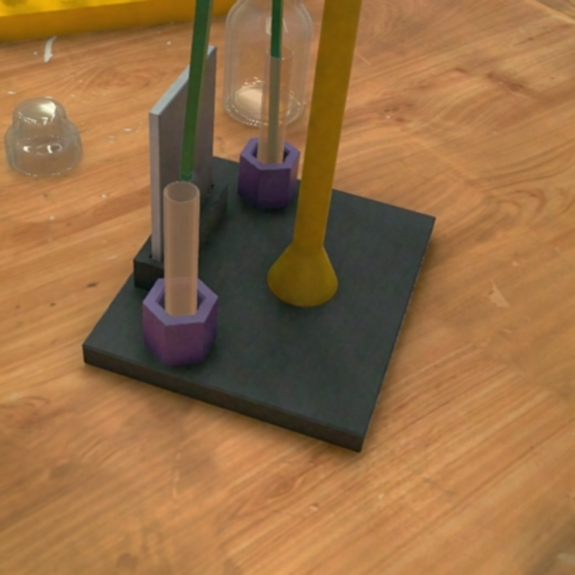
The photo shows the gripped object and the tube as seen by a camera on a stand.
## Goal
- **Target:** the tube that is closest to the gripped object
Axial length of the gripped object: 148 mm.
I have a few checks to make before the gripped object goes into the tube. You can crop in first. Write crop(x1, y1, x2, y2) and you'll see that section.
crop(120, 70, 250, 200)
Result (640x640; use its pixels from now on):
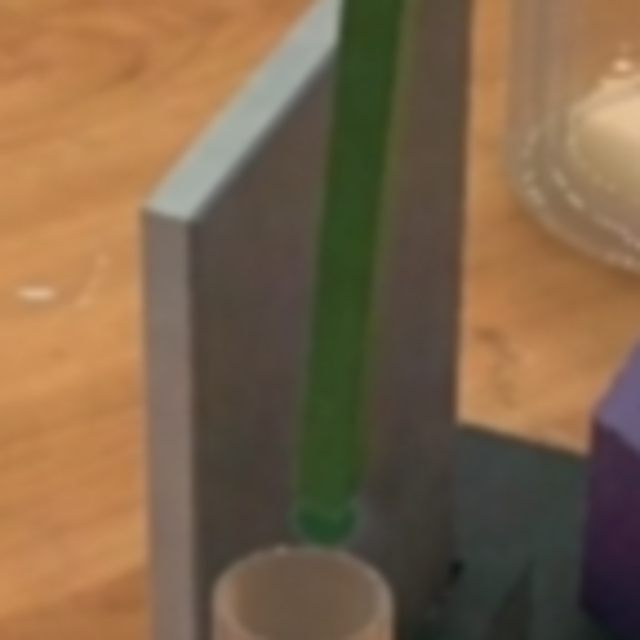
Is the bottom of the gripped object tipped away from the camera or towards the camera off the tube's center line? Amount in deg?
10.7 deg away
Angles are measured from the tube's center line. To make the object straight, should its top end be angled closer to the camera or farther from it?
It should be angled farther from the camera.
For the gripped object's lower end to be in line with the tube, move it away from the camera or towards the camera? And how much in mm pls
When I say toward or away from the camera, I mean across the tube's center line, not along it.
2 mm towards
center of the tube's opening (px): (302, 598)
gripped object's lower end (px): (323, 539)
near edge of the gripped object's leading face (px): (322, 562)
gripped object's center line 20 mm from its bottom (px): (344, 340)
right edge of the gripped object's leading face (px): (353, 541)
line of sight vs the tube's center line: 51.6 deg
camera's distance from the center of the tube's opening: 30.3 cm
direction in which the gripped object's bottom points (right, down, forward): [-0.17, 0.57, 0.81]
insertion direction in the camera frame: [-0.09, 0.71, 0.70]
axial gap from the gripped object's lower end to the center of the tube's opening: 4 mm
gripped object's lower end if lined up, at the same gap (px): (302, 556)
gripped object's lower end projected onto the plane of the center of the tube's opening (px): (322, 580)
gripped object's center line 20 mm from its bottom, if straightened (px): (325, 303)
